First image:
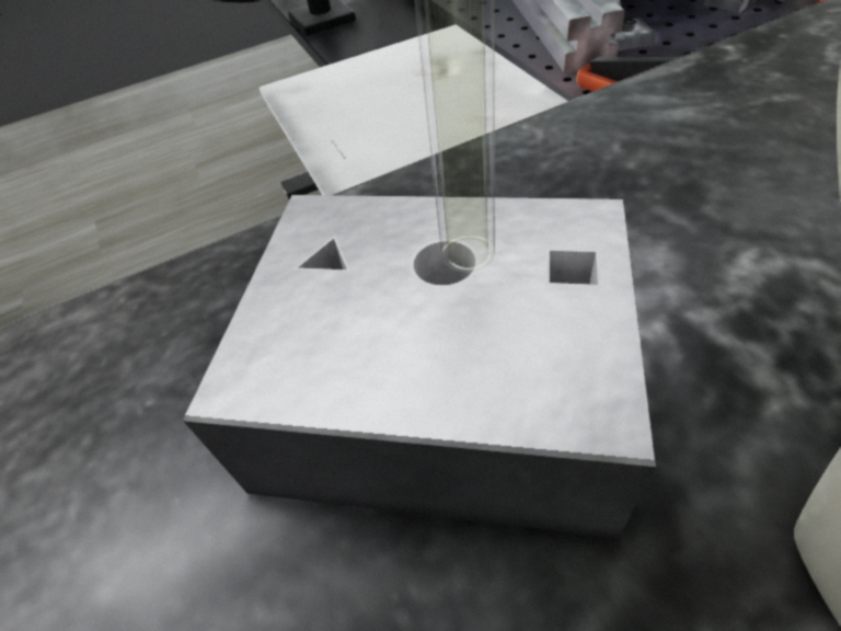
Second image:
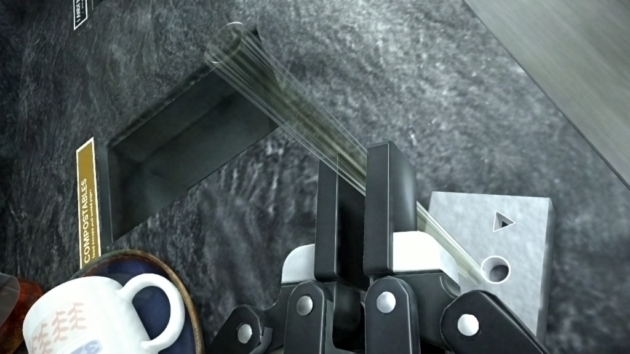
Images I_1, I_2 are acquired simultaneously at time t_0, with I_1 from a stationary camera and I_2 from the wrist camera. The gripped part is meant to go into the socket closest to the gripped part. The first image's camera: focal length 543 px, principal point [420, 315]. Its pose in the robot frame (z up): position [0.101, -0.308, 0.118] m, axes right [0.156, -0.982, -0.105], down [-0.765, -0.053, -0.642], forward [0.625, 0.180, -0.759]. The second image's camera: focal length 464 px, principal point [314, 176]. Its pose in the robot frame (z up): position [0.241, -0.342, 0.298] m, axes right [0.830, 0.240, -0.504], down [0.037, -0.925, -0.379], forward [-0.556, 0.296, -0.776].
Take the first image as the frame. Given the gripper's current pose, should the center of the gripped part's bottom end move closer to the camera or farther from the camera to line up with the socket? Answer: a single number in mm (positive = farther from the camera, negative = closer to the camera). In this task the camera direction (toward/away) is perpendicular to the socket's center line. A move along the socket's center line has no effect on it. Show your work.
The first image: lower end at [468, 253], socket at [444, 262]
The second image: lower end at [476, 275], socket at [495, 269]
Let g be the gap along the axis, d the offset away from the first image's camera, and s the offset to the right in the first image
s ≈ 5.0 mm
In the first image it looks 1.3 mm out along the axis: 0.72 g + 0.7 d - 0.02 s = 1.3
In the second image it looks 3.7 mm out along the axis: 0.28 g - 0.59 d - 0.75 s = 3.7
Solving: g = 9.7 mm, d = -8.0 mm
Answer: 8.0
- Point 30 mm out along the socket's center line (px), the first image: [432, 141]
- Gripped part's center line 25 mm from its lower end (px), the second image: [464, 264]
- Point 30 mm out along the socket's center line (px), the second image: [483, 255]
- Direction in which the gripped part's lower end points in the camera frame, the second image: [0.50, 0.38, 0.78]
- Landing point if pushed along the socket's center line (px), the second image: [480, 278]
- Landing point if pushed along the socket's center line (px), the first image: [469, 287]

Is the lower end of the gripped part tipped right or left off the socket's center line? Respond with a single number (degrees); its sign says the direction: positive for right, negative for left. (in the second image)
0
